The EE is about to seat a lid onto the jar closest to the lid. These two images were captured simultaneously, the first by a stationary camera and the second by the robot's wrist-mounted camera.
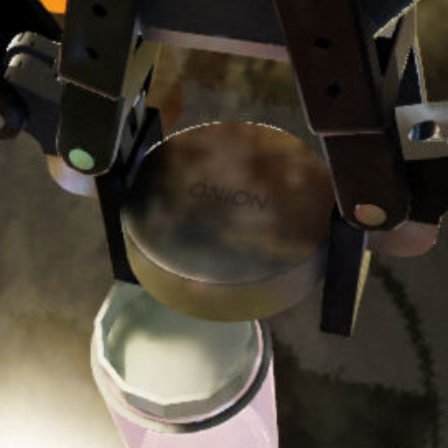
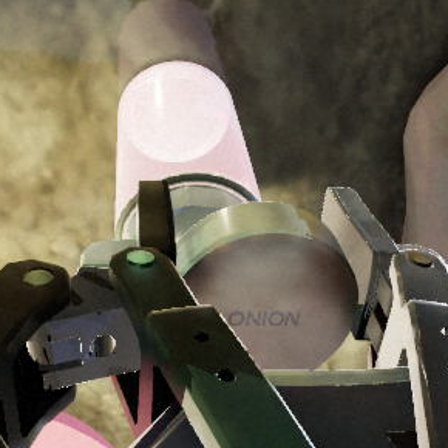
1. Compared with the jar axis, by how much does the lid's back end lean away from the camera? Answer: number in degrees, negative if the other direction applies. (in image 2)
-6
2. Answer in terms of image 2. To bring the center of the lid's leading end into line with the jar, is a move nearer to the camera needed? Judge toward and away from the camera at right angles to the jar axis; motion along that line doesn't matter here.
No
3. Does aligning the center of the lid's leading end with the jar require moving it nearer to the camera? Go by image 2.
No
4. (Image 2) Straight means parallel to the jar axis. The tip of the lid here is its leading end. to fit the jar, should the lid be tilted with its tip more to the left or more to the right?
right
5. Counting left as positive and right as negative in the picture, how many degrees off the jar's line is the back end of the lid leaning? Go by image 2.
-2°
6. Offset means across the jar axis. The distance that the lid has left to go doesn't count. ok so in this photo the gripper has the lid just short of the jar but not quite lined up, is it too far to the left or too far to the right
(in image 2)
too far to the right
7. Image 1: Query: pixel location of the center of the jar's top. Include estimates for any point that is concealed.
(174, 327)
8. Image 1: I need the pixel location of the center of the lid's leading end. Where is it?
(229, 236)
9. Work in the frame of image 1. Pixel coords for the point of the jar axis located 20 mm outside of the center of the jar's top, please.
(163, 285)
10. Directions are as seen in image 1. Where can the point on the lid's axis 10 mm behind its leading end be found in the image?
(227, 205)
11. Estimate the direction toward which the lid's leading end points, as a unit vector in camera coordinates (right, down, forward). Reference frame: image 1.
[0.14, 0.60, 0.78]
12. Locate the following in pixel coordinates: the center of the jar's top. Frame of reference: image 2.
(195, 262)
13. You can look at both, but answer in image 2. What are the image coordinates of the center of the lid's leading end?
(253, 284)
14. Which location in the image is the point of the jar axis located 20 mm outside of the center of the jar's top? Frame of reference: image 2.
(201, 314)
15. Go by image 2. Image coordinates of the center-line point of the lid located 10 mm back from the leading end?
(261, 310)
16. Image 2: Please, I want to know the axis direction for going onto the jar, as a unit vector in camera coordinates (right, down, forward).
[-0.02, -0.62, 0.78]
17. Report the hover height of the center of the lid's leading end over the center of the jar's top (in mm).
23.2 mm
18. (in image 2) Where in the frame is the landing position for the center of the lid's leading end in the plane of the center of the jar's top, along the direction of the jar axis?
(240, 224)
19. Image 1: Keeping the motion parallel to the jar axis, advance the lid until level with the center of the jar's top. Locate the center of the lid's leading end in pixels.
(235, 289)
